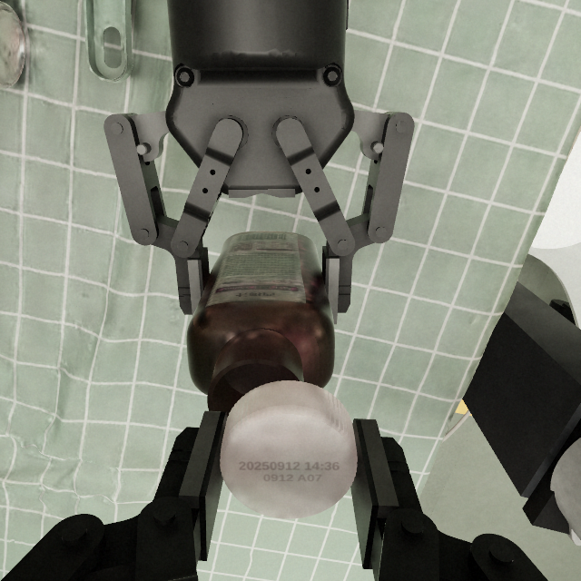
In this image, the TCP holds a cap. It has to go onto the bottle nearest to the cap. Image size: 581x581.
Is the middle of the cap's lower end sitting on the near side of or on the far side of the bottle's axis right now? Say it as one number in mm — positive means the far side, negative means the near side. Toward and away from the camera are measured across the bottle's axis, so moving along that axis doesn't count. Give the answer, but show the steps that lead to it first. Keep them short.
Leading end at (289, 434), bottle at (256, 402)
Gap along the axis ≈ 14.7 mm
Pushed straight on, it lands at (288, 407)
Its miss has a component of 4.6 px to the far side
Scale that way ≈ 2.4 px/mm
Offset = 4.6 / 2.4 = 1.9 mm
Final answer: 1.9
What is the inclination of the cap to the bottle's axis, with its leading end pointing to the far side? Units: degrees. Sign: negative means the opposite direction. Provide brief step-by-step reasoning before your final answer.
Leading end at (289, 434)
10 mm back along its center line: (288, 456)
If it were straight, that would be at (289, 456)
The difference has a component of 0.0 px to the far side
At about 2.64 px/mm, that's 0.0 / 2.64 = 0.0 mm
Its back end leans asin(0.0 / 10) = 0° that way
Final answer: 0
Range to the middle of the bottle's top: 17.1 cm
